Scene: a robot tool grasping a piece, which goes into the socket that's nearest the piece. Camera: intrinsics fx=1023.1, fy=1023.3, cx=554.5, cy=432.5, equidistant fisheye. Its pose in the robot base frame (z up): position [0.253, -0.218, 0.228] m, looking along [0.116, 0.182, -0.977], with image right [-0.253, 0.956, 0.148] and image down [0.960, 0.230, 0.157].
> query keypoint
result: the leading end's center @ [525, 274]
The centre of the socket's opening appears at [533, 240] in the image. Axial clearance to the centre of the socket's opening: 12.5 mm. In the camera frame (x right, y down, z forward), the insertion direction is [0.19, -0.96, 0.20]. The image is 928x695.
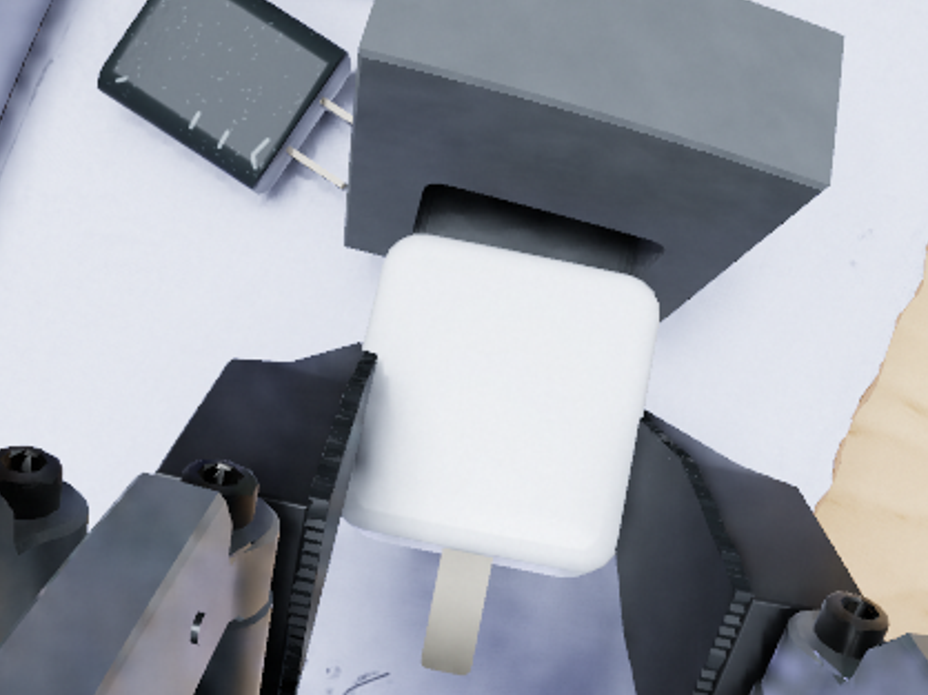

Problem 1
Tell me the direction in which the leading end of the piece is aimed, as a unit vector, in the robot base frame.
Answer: [-0.95, -0.01, -0.30]

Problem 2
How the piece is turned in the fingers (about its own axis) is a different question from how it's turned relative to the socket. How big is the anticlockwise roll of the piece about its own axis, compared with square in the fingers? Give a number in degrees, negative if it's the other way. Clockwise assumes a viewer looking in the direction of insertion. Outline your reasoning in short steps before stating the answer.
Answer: Across its leading end, its midline runs from [409, 251] to [641, 299]
Square in the fingers, that would run from [409, 247] to [638, 302]
So it's rolled about 6° anticlockwise
=> 6

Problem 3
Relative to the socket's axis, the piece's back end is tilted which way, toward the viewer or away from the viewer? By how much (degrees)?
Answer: 1° away

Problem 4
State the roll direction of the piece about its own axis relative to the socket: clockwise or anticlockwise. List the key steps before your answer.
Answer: Across its leading end, its midline runs from [409, 251] to [641, 299]
Matched to the socket, that would run from [409, 246] to [637, 303]
So it's rolled about 8° anticlockwise
=> anticlockwise

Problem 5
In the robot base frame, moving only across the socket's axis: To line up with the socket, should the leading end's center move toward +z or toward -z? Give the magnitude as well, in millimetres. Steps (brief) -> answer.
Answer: Move to the right ≈ 0.1 mm, along [-0.04, 0.99, 0.12]
Move away from the viewer ≈ 18.7 mm, along [0.31, 0.12, -0.94]
z: 0.1 × 0.12 + 18.7 × -0.94 = -17.6 mm
=> 17.6 mm -z

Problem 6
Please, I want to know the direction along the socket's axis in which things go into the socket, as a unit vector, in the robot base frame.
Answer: [-0.95, 0.00, -0.31]

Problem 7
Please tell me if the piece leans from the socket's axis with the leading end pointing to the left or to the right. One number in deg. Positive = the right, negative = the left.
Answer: -1

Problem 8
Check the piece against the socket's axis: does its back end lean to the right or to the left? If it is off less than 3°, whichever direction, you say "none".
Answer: none

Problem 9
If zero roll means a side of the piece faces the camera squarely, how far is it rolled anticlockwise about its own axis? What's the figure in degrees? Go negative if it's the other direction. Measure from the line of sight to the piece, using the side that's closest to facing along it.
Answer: 1

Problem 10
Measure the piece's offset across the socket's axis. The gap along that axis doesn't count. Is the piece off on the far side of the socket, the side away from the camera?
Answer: No

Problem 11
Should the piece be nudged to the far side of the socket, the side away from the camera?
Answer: Yes
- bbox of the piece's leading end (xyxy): [404, 222, 655, 321]
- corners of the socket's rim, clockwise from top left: [425, 179], [671, 246], [624, 293], [410, 237]
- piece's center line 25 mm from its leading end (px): [487, 457]
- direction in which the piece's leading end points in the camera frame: [0.19, -0.97, 0.18]
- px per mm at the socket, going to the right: 6.5
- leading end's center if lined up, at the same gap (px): [517, 315]
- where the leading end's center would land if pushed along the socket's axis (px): [543, 191]
